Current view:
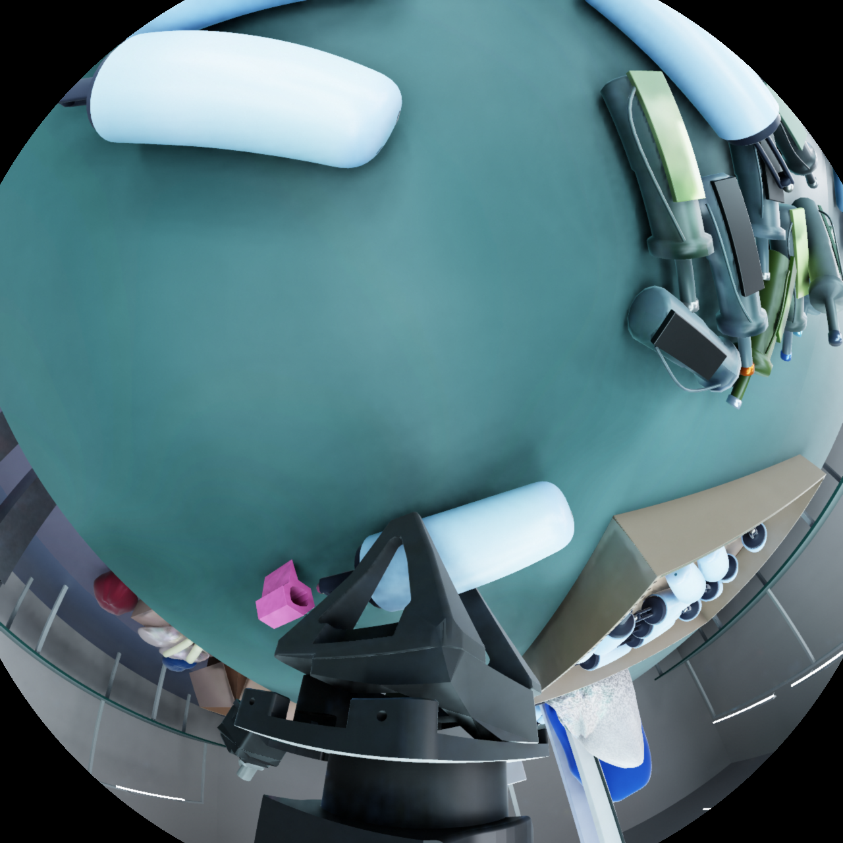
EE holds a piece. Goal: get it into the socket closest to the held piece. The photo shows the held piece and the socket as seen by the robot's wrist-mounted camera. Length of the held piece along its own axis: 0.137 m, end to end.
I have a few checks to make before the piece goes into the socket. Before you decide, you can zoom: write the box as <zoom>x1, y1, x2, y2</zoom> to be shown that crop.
<zoom>250, 550, 350, 650</zoom>
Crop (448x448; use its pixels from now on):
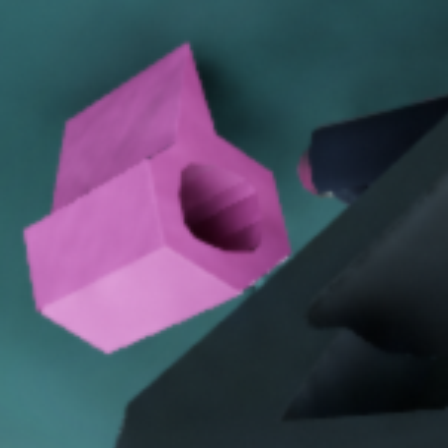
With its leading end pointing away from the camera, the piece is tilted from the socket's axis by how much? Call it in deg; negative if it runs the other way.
-2
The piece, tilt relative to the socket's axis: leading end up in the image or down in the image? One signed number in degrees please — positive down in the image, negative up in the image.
-12
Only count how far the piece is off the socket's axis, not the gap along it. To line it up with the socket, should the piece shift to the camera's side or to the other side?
the camera's side
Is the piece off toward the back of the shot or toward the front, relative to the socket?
Toward the back
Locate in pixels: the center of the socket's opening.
[221, 207]
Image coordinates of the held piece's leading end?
[306, 174]
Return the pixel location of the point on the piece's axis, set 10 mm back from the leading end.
[366, 161]
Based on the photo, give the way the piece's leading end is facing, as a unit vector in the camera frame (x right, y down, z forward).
[-0.87, 0.42, 0.26]
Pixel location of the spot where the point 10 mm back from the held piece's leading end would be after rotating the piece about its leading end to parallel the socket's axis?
[356, 147]
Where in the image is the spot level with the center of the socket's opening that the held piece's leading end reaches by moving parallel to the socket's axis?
[275, 191]
